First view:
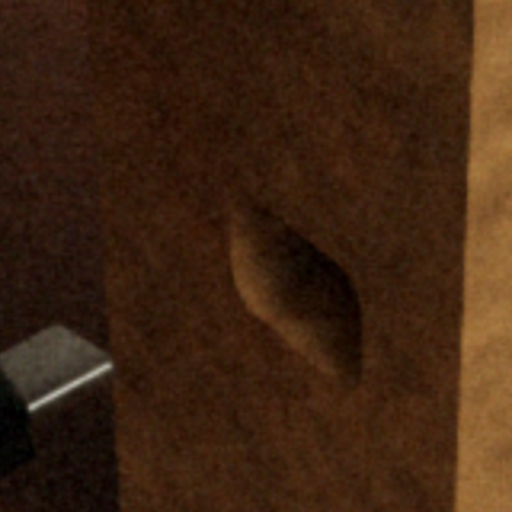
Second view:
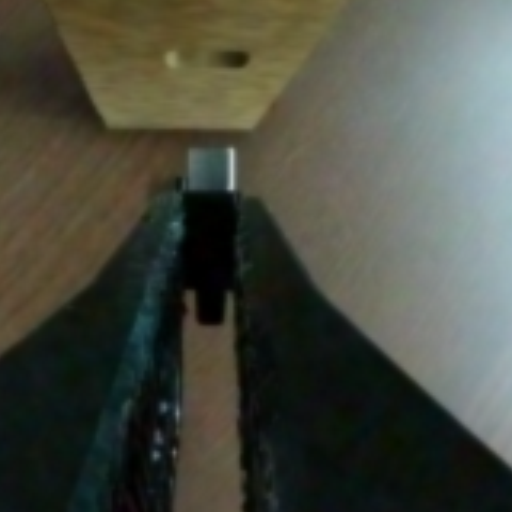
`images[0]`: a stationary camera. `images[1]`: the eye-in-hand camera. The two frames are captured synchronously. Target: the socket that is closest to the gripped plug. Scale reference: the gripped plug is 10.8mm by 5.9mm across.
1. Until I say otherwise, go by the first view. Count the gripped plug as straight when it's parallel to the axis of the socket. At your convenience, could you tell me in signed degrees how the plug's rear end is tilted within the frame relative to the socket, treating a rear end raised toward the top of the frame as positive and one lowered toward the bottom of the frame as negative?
-4°
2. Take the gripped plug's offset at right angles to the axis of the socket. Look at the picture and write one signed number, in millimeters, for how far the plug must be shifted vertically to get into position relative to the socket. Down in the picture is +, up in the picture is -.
+2.2 mm
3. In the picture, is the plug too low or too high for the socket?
It's too high in the picture.
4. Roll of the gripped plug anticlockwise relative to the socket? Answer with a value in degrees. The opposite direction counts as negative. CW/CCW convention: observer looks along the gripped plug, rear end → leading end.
15
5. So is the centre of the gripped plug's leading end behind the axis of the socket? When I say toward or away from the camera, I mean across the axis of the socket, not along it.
no
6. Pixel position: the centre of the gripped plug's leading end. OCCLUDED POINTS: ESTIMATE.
(88, 351)
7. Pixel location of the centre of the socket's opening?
(295, 290)
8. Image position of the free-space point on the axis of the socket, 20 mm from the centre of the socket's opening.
(57, 401)
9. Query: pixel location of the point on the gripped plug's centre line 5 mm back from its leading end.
(24, 386)
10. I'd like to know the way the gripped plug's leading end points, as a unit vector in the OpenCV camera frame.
[0.73, -0.43, 0.53]
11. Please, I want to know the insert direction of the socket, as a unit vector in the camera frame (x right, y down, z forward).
[0.72, -0.36, 0.59]
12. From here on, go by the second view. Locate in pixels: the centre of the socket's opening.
(207, 59)
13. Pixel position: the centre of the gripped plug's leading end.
(211, 148)
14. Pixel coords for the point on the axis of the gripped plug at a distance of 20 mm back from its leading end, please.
(211, 260)
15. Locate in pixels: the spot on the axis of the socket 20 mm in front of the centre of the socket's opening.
(207, 164)
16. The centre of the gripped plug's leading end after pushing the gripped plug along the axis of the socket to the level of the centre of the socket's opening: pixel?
(211, 54)
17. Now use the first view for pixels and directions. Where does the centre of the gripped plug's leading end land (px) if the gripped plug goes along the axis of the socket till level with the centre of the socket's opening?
(297, 255)
